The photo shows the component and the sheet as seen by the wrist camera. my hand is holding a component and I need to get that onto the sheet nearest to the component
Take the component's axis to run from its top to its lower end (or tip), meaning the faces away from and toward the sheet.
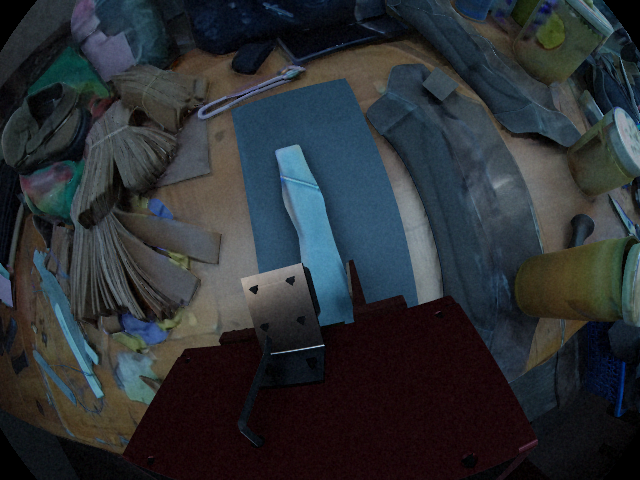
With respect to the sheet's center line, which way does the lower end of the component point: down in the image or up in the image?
Down
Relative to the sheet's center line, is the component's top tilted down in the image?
No
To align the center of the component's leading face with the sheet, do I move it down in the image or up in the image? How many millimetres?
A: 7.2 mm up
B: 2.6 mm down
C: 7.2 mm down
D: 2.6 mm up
A
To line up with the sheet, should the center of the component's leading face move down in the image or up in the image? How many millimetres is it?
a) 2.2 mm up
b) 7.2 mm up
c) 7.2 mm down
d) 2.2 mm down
b
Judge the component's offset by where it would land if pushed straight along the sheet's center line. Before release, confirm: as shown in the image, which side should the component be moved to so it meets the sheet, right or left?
Right
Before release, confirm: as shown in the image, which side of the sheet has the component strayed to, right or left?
Left
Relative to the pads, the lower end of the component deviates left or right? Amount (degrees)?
Unclear from this view: somewhere between 21 degrees left and 17 degrees right. I'd look again from closer, or from another side.
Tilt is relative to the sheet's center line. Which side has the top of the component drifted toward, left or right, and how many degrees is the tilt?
Left, 10°
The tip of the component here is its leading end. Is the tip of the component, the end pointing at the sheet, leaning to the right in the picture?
Yes
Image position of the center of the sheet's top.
[326, 258]
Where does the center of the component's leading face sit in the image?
[319, 265]
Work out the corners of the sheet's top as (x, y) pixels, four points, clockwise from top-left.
[230, 104], [354, 76], [435, 431], [291, 457]
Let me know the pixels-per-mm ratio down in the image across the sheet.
1.1
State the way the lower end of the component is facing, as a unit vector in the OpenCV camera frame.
[0.25, 0.29, 0.92]
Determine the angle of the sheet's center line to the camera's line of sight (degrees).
6 degrees
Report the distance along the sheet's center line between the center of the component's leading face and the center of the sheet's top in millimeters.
Unclear when looking along the axis: about 7 to 30 mm. A look from the side would help.
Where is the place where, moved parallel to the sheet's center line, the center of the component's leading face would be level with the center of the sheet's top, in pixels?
[321, 267]
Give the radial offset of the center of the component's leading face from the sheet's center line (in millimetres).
8.2 mm
